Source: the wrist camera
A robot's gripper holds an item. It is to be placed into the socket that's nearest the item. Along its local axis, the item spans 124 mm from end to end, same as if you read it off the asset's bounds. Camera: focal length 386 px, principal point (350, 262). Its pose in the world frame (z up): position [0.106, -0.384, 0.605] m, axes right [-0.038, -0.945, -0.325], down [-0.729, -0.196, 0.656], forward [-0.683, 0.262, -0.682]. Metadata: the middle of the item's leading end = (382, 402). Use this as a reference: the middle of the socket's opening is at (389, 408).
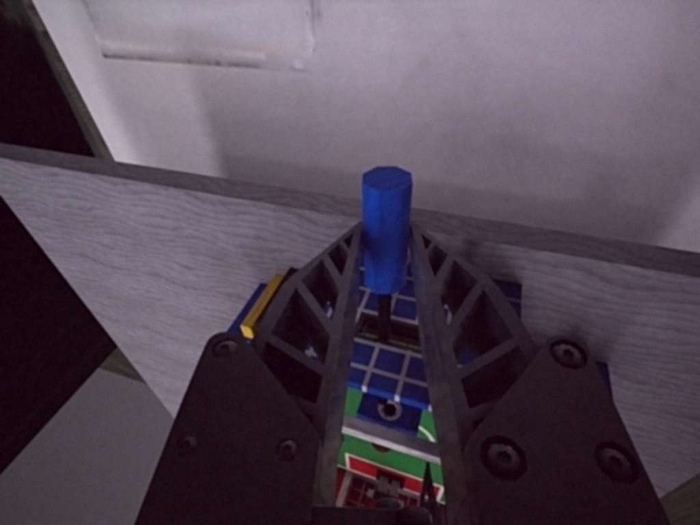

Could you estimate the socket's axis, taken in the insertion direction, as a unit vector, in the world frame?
[-1.00, 0.00, 0.01]
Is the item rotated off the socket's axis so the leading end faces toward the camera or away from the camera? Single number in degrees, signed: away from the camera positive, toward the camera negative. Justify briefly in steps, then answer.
If it were straight, the item would be seen about 27° from end-on
It's seen about 29° from end-on
Its tail end leans 29 - 27 = 2° away from the camera, so its leading end points toward the camera
Final answer: -2
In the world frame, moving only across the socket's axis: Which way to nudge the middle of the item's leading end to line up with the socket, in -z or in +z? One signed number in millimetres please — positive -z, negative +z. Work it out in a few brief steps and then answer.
Move right ≈ 3.8 mm, along [0.00, -0.98, -0.20]
Move away from the camera ≈ 2.0 mm, along [-0.01, 0.20, -0.98]
z: 3.8 × -0.2 + 2.0 × -0.98 = -2.7 mm
Final answer: 2.7
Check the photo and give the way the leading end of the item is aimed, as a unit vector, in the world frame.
[-1.00, -0.02, 0.03]
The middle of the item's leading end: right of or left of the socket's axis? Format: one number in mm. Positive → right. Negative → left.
-3.8
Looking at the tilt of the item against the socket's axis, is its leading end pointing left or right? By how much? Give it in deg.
right, 1°
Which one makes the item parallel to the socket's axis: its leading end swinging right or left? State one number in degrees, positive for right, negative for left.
-1
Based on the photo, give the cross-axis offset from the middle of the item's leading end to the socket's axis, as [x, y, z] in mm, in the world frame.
[0.0, -3.3, -2.7]
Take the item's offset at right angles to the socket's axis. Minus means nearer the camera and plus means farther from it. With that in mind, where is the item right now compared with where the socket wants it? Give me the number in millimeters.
-2.0 mm
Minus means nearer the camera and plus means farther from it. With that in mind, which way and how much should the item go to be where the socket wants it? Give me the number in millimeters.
+2.0 mm
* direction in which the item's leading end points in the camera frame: [0.05, 0.75, 0.66]
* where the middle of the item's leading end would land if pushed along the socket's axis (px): (382, 411)
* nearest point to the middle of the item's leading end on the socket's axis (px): (390, 399)
